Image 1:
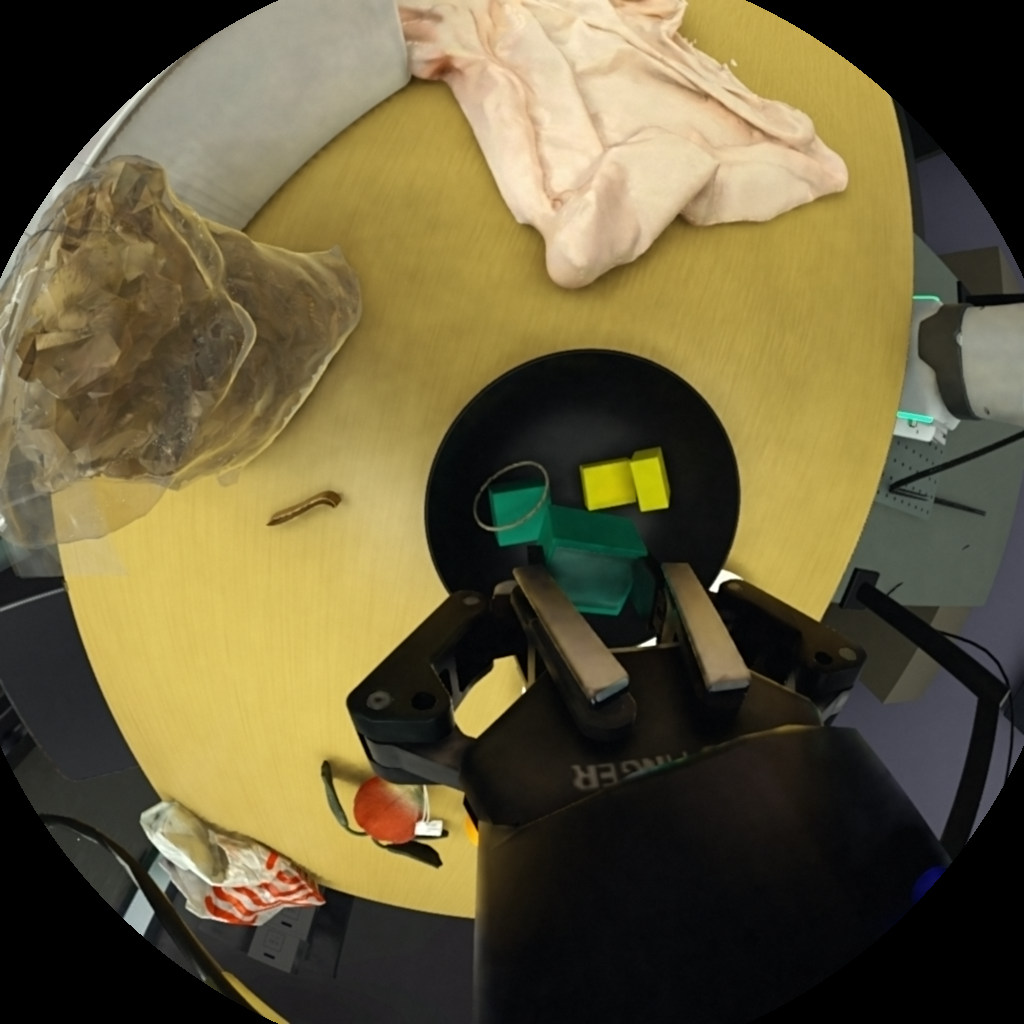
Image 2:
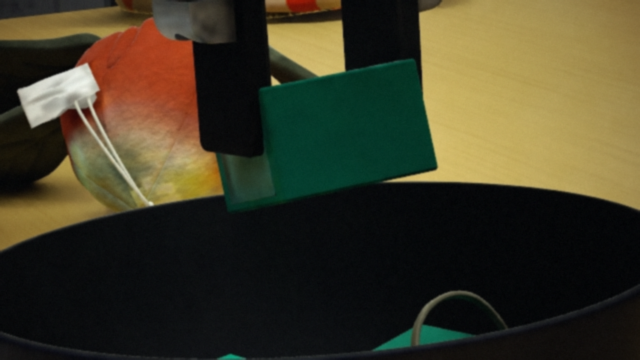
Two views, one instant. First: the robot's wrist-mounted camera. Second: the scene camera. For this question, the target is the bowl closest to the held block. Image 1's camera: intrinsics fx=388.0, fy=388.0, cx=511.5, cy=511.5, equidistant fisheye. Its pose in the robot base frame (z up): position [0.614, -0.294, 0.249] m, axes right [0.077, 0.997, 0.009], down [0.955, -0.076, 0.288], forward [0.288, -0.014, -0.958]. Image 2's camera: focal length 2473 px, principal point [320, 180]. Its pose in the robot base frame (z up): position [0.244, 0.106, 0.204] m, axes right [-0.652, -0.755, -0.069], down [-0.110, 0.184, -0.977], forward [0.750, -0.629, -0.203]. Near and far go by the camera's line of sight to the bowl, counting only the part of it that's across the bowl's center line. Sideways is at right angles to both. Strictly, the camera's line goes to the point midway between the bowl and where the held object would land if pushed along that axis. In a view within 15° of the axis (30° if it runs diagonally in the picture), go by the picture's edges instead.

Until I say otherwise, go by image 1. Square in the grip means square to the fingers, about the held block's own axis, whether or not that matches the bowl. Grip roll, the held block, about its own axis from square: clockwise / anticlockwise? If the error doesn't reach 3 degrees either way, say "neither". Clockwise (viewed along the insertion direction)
clockwise
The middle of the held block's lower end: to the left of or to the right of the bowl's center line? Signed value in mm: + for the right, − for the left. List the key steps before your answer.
Leading end at [579, 543], bowl at [595, 523]
Gap along the axis ≈ 13.4 mm
Pushed straight in, it lands at [575, 533]
Its miss has a component of 22.7 px to the left
Scale that way ≈ 2.0 px/mm
Offset = 22.7 / 2.0 = 11.4 mm
So: -11.4
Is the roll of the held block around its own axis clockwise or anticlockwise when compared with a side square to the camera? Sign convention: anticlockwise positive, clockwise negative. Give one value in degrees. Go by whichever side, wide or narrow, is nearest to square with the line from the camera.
-28
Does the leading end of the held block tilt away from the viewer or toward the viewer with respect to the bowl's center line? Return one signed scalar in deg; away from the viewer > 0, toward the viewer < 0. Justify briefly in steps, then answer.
If it were straight, the held block would be seen about 24° from end-on
It's seen about 37° from end-on
Its rear end leans 37 - 24 = 13° away from the viewer, so its leading end points toward the viewer
So: -13
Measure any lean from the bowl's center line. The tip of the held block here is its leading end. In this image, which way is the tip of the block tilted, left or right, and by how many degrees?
Right, 8 degrees
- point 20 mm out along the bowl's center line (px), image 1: [604, 537]
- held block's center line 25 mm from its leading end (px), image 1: [588, 578]
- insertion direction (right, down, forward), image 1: [-0.01, -0.29, 0.96]
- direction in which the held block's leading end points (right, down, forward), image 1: [0.00, -0.52, 0.86]
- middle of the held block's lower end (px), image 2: [332, 192]
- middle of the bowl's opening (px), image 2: [315, 258]
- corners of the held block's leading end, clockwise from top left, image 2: [227, 214], [376, 182], [439, 169], [284, 203]
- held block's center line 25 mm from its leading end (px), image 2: [310, 89]
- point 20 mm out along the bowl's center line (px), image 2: [309, 175]
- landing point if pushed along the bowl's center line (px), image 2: [335, 247]
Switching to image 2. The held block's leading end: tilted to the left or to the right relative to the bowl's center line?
right
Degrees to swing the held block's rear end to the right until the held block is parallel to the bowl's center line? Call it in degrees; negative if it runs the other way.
8
